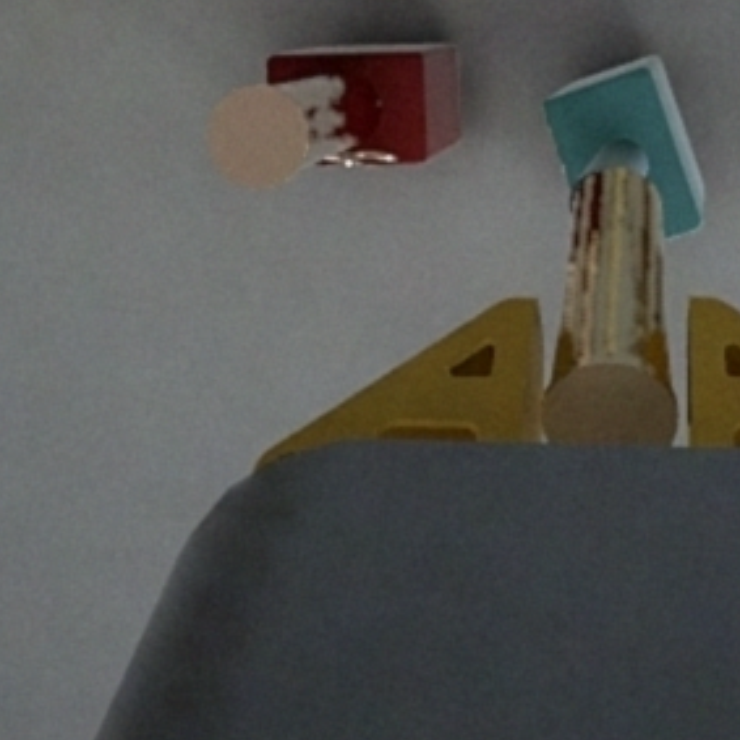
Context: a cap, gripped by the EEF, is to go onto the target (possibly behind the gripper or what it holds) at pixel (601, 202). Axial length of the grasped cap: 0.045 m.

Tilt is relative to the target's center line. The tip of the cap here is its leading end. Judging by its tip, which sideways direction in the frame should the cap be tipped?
Right
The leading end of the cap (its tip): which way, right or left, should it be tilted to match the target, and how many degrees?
Right, 3°
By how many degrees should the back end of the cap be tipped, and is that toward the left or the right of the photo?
3°, toward the left.
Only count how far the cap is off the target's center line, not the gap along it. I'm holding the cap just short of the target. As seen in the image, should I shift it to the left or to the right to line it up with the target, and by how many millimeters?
To the left, 3 mm
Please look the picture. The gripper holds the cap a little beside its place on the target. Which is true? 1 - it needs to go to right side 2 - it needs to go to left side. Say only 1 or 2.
2
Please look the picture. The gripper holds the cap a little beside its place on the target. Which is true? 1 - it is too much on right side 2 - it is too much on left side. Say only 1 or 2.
1
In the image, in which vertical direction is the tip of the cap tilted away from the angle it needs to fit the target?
Up
